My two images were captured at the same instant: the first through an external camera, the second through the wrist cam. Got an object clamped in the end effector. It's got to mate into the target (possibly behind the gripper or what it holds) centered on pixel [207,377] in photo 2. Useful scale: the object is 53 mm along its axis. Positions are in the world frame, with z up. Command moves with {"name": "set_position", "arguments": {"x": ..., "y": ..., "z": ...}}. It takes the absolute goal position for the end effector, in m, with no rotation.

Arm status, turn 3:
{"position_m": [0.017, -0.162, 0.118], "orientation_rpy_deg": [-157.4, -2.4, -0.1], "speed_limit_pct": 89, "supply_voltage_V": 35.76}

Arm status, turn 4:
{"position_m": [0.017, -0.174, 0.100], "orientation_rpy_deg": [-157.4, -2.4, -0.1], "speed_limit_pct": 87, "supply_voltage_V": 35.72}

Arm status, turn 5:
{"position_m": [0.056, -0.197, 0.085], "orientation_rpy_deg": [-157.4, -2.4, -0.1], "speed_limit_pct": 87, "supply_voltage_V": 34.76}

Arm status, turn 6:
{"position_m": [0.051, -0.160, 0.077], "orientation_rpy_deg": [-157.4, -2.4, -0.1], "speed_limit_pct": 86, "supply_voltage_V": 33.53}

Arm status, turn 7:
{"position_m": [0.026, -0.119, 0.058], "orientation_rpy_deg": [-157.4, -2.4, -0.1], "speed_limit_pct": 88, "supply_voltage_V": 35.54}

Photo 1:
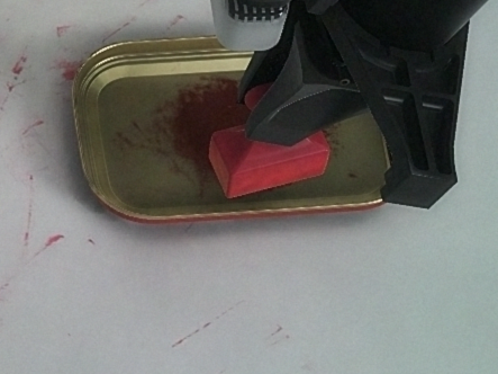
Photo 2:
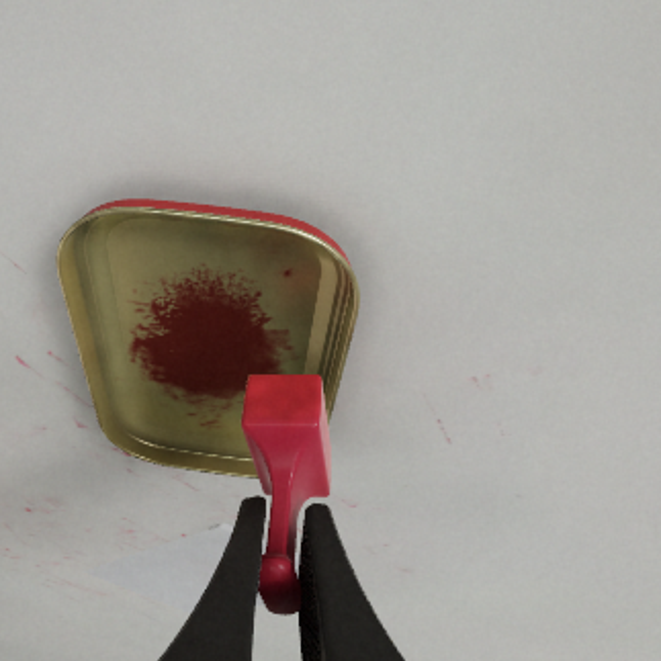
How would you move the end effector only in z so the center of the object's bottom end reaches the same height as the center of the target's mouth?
{"name": "set_position", "arguments": {"x": 0.026, "y": -0.119, "z": 0.047}}
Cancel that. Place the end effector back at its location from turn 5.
{"name": "set_position", "arguments": {"x": 0.056, "y": -0.197, "z": 0.085}}
